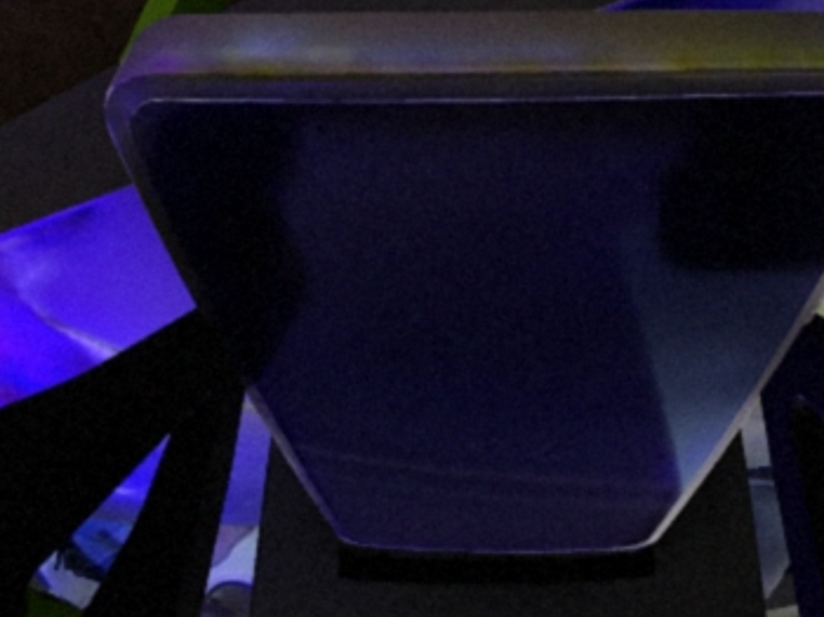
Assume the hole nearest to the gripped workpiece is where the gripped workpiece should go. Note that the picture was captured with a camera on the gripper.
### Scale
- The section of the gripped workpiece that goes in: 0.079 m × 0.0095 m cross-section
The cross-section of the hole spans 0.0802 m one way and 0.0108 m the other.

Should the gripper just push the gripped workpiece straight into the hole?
Not yet. Tilt the gripped workpiece's rear end 3° toward the bottom of the picture, pivoting on its leading end. Move the gripped workpiece 7.4 mm toward the bottom of the picture. Then guide it straight in.
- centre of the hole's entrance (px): (496, 564)
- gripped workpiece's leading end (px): (497, 536)
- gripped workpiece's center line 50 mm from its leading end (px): (501, 476)
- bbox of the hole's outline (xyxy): [336, 538, 655, 578]
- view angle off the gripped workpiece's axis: 14°
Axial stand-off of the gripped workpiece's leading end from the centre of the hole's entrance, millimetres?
Hard to tell from nearly end-on: probably 0 to 8 mm. A side view would help.
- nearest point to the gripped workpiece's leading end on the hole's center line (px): (496, 563)
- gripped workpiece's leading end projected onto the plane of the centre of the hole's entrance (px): (497, 537)
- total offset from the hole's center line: 7.4 mm
